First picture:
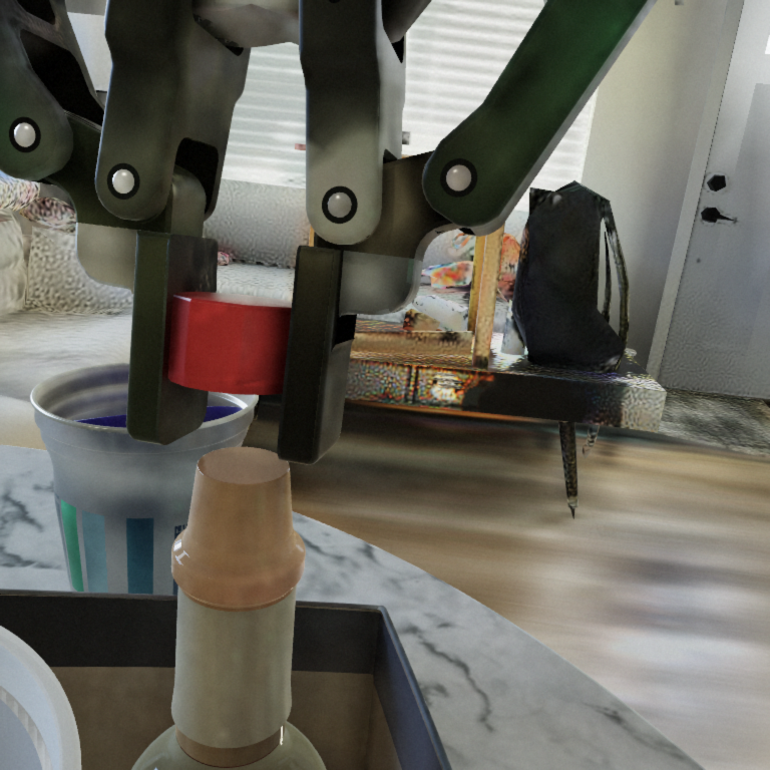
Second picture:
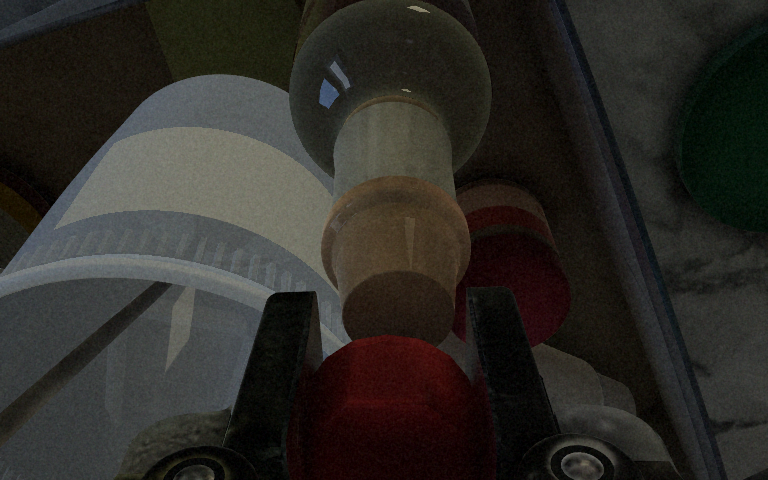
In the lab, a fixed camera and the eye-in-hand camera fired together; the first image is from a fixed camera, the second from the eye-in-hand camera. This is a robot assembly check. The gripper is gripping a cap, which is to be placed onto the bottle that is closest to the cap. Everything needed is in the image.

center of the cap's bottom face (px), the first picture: (234, 381)
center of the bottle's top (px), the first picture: (243, 464)
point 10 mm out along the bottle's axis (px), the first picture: (246, 415)
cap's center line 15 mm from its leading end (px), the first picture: (241, 299)
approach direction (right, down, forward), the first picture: [-0.10, 0.95, 0.30]
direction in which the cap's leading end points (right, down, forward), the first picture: [-0.12, 0.98, 0.17]
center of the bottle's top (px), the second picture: (398, 316)
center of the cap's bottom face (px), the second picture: (390, 408)
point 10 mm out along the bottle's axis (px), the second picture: (400, 359)
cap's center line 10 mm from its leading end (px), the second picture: (390, 454)
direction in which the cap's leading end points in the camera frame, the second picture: [0.00, -0.41, 0.91]
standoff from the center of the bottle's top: 0.0173 m
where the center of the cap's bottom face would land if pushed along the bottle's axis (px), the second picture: (388, 330)
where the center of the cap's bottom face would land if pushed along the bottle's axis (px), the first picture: (230, 468)

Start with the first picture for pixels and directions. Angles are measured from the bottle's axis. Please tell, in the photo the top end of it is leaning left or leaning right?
right

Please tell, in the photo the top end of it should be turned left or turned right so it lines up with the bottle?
left

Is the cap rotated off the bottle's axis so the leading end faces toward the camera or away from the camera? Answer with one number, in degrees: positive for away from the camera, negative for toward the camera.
-8

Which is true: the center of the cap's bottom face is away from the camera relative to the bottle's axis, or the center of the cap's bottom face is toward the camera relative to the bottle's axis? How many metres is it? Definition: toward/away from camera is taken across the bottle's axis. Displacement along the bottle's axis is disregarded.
toward, 0.0018 m

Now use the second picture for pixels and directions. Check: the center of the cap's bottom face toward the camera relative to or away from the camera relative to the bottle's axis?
away

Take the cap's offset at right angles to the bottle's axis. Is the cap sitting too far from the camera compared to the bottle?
Yes

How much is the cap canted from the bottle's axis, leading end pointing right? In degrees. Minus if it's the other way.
1

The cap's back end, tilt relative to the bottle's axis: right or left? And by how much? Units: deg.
left, 1 deg
